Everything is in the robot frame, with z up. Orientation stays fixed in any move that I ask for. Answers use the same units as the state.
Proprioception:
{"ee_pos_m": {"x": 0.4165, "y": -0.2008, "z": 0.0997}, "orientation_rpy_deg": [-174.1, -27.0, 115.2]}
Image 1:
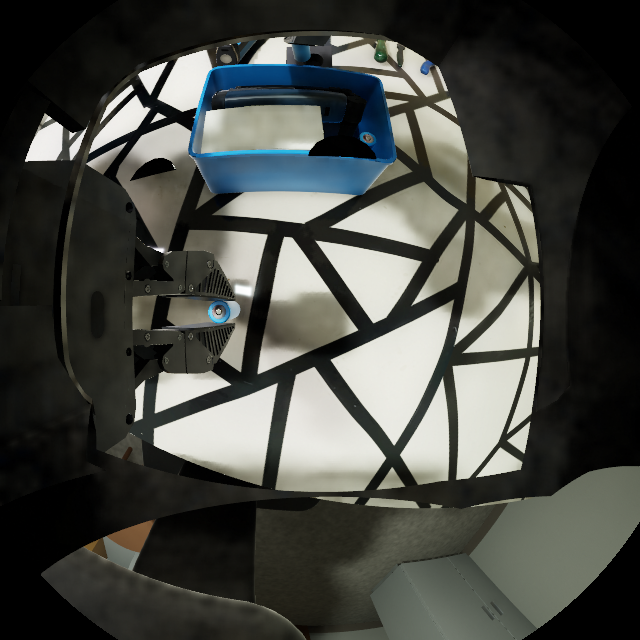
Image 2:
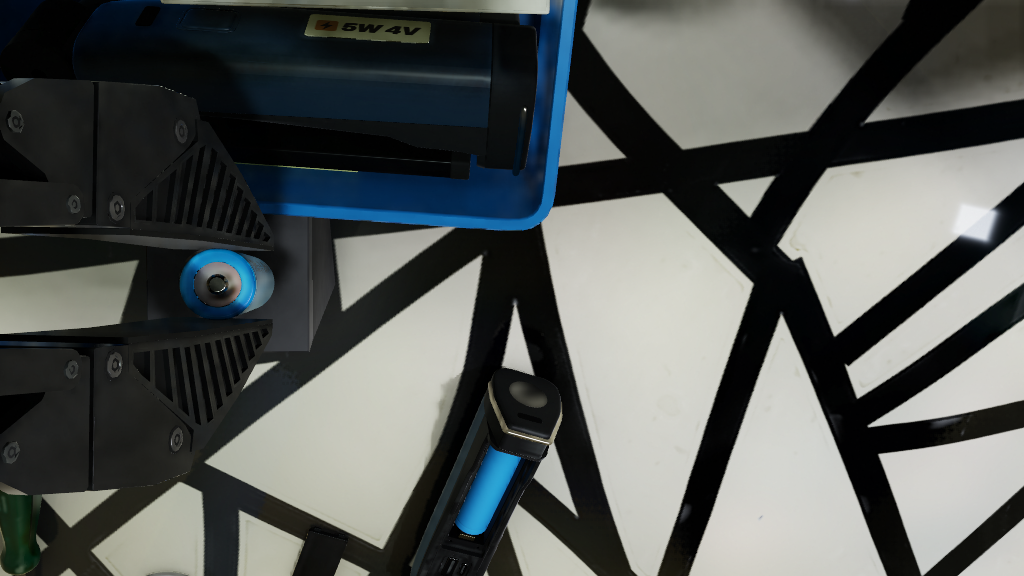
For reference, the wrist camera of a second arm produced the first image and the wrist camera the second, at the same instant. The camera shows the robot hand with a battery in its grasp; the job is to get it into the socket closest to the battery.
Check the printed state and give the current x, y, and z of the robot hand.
{"x": 0.4165, "y": -0.2008, "z": 0.0997}

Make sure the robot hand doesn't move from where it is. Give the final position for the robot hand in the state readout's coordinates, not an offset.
{"x": 0.4165, "y": -0.2008, "z": 0.0997}
